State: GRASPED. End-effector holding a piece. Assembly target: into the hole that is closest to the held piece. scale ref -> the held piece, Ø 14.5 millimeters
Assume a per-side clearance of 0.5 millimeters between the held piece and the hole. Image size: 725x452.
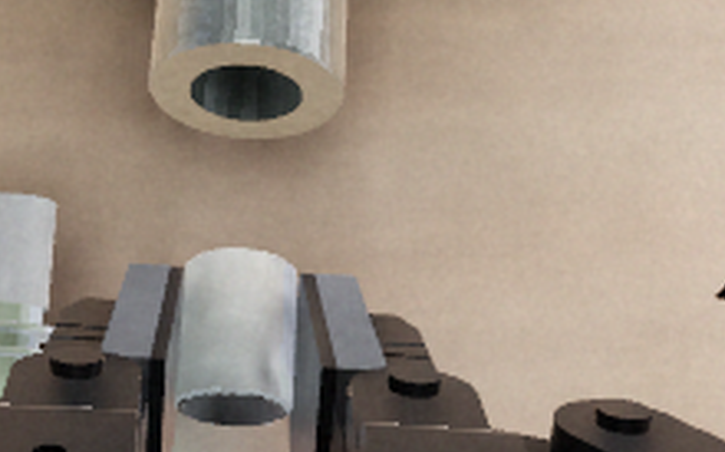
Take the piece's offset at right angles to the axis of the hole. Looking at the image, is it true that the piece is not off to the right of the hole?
No
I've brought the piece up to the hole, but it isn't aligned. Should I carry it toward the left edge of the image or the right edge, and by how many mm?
The left edge, 0.9 mm
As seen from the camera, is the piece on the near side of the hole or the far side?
near
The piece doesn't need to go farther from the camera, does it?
Yes, it does.
